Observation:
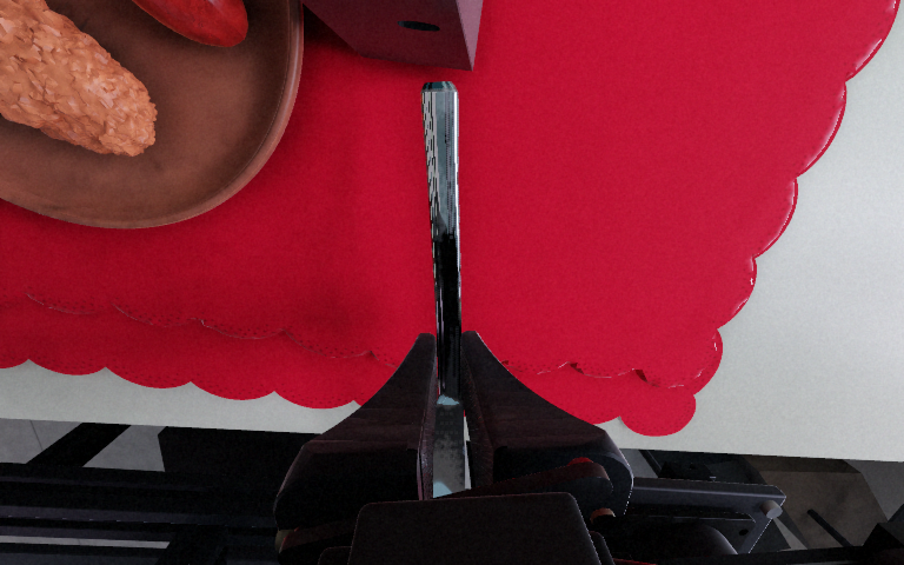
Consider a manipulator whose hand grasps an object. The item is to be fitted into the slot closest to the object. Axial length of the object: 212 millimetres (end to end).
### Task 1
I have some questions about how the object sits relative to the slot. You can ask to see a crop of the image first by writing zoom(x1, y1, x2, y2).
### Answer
zoom(320, 0, 560, 240)
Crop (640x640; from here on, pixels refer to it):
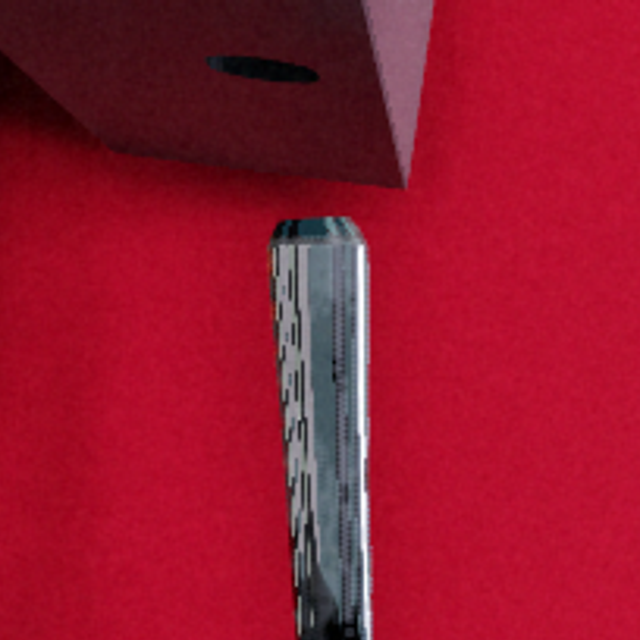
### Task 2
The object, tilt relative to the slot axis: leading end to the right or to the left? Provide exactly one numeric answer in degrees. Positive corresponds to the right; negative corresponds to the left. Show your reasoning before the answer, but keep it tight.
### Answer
Leading end at [316, 220]
30 mm back along its center line: [325, 520]
If it were straight, that would be at [282, 519]
The difference has a component of 43.9 px to the right
At about 8.69 px/mm, that's 43.9 / 8.69 = 5.1 mm
Its back end leans asin(5.1 / 30) = 10° that way, so its leading end points to the left
Final answer: -10
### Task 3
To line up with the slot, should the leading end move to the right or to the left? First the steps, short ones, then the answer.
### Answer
Leading end at [316, 220], slot at [262, 69]
Gap along the axis ≈ 12.5 mm
Pushed straight in, it lands at [332, 74]
Its miss has a component of 70.9 px to the right
Scale that way ≈ 10.31 px/mm
Offset = 70.9 / 10.31 = 6.9 mm
Final answer: left
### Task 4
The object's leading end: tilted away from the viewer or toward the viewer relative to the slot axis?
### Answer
toward
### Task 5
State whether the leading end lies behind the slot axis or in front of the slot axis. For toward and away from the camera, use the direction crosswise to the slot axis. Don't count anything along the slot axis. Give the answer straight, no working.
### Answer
in front
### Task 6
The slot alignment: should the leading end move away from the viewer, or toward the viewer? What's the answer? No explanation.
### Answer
away
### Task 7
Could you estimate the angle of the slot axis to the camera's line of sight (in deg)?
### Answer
71
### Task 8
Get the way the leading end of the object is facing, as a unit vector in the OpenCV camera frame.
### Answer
[-0.02, -0.92, -0.39]
